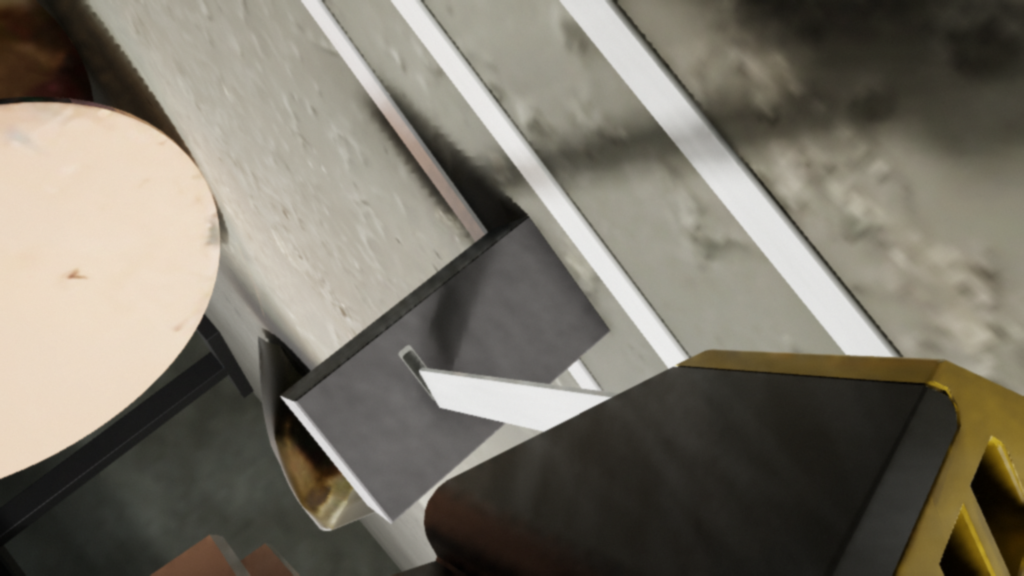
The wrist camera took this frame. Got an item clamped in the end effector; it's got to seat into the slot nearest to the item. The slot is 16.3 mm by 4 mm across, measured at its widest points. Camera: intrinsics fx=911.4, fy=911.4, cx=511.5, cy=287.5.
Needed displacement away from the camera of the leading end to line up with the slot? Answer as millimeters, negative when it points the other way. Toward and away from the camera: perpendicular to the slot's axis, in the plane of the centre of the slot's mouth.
-2.7

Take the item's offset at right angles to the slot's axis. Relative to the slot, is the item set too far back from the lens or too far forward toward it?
Too far back from the lens, 2.7 mm.

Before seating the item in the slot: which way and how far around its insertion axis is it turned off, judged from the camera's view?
clockwise 7°

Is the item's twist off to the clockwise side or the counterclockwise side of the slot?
clockwise

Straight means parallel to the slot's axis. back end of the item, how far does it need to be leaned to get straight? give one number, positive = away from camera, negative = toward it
-5°

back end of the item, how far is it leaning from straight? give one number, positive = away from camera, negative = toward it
+5°
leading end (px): (431, 387)
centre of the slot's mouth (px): (421, 372)
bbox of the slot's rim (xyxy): [401, 348, 441, 396]
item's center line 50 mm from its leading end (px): (499, 399)
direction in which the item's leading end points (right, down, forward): [-0.44, 0.03, 0.90]
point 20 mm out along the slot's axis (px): (439, 374)
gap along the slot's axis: 4.2 mm
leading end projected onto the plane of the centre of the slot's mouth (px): (427, 387)
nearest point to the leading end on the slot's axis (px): (425, 373)
